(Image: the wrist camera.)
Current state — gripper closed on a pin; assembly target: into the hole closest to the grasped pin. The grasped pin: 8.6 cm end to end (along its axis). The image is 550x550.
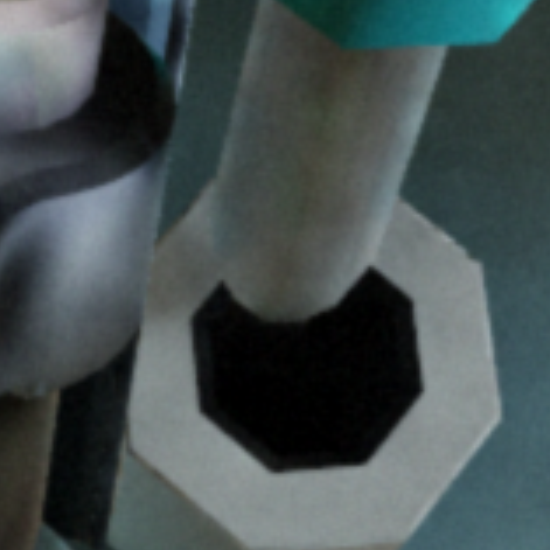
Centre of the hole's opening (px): (306, 354)
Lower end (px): (277, 282)
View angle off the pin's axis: 27.5°
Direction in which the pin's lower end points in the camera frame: [-0.12, 0.60, 0.79]
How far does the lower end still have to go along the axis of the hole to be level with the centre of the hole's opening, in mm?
Can't tell exactly from nearly end-on: roughly 0 to 17 mm. A side view would settle it.
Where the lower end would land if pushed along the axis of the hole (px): (272, 297)
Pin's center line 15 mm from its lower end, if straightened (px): (299, 218)
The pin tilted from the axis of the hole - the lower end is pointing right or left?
Left
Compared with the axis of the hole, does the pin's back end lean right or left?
Right
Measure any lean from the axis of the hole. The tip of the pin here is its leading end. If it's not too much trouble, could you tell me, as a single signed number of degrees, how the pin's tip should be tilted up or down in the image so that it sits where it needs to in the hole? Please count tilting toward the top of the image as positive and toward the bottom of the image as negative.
+13.4°
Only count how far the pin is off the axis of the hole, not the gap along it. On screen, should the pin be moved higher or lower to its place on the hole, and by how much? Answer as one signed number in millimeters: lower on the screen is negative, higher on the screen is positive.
-3 mm
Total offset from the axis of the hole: 4 mm
